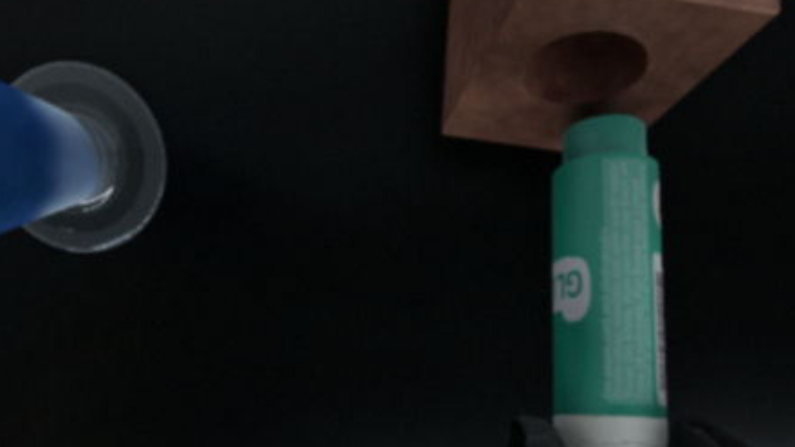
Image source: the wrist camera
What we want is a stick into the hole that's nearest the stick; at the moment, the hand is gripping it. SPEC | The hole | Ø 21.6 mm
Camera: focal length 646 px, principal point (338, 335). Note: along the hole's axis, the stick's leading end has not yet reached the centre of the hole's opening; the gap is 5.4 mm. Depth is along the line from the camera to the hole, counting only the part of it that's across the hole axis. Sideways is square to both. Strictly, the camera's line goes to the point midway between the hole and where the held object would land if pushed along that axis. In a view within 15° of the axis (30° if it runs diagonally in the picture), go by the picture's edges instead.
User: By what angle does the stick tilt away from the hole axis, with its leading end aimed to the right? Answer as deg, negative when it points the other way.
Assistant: -1
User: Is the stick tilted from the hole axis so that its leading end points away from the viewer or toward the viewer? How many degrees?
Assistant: toward, 4°
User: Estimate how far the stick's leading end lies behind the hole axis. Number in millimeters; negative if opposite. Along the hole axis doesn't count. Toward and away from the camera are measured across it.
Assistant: 13.3
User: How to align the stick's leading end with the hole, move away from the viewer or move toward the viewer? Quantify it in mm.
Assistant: toward, 13.3 mm
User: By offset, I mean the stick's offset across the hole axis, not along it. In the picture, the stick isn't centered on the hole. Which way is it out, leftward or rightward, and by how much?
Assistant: Rightward, 3.7 mm
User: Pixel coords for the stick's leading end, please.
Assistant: (603, 133)
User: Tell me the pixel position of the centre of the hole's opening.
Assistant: (582, 70)
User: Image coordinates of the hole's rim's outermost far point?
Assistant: (583, 103)
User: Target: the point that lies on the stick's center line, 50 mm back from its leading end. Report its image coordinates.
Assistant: (607, 387)
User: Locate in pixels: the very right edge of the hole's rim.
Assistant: (648, 62)
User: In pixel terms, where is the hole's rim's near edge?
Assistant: (582, 32)
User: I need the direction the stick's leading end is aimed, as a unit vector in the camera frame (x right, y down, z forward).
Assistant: [0.04, -0.99, 0.15]
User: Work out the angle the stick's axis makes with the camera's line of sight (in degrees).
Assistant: 65°
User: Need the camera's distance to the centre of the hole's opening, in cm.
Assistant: 13.4 cm
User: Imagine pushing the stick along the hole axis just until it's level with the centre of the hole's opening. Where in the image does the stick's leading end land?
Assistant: (603, 108)
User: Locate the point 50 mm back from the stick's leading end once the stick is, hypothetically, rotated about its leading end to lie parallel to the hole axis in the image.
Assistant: (600, 385)
